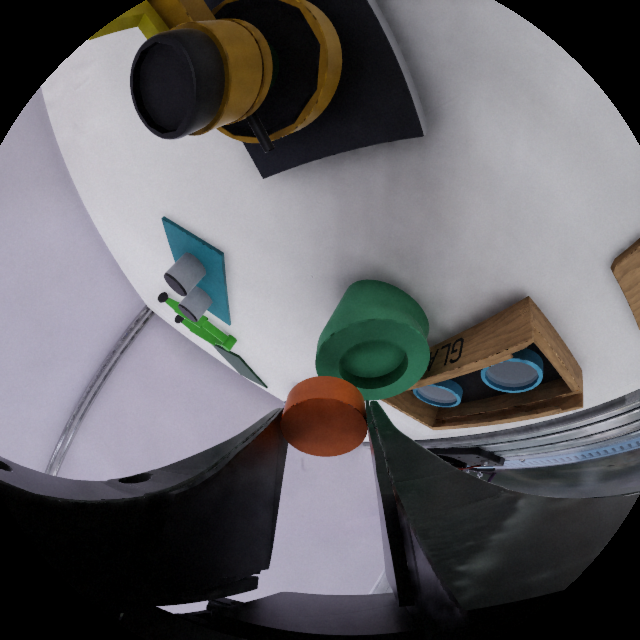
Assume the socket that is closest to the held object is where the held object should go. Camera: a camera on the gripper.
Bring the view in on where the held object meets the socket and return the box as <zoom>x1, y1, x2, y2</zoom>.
<zoom>220, 290, 470, 540</zoom>
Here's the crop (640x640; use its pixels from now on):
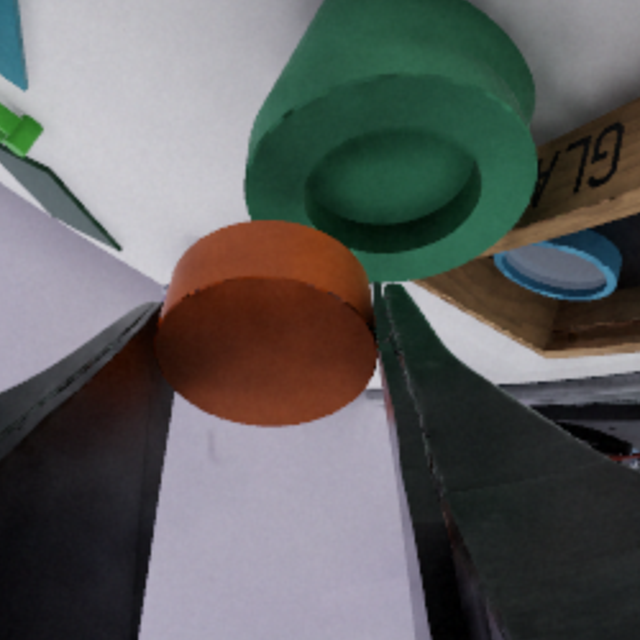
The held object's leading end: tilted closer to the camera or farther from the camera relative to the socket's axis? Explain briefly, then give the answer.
Leading end at (269, 301)
10 mm back along its center line: (266, 340)
If it were straight, that would be at (266, 348)
The difference has a component of 7.3 px closer to the camera
At about 3.02 px/mm, that's 7.3 / 3.02 = 2.4 mm
Its rear end leans asin(2.4 / 10) = 14° that way, so its leading end points farther from the camera
Final answer: Farther
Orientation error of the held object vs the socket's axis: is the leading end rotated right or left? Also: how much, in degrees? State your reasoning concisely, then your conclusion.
Leading end at (269, 301)
10 mm back along its center line: (266, 340)
If it were straight, that would be at (266, 348)
The difference has a component of 1.4 px right
At about 5.96 px/mm, that's 1.4 / 5.96 = 0.2 mm
Its rear end leans asin(0.2 / 10) = 1° that way, so its leading end points left
Final answer: 1 deg left
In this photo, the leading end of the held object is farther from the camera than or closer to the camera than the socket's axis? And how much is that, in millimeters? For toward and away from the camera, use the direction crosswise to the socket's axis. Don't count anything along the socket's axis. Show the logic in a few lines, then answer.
Leading end at (269, 301), socket at (393, 196)
Gap along the axis ≈ 27.3 mm
Pushed straight in, it lands at (276, 192)
Its miss has a component of 8.9 px closer to the camera
Scale that way ≈ 3.32 px/mm
Offset = 8.9 / 3.32 = 2.7 mm
Final answer: 2.7 mm closer
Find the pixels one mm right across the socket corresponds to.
4.7
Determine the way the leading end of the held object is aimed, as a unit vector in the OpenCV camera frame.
[0.07, -0.37, 0.93]
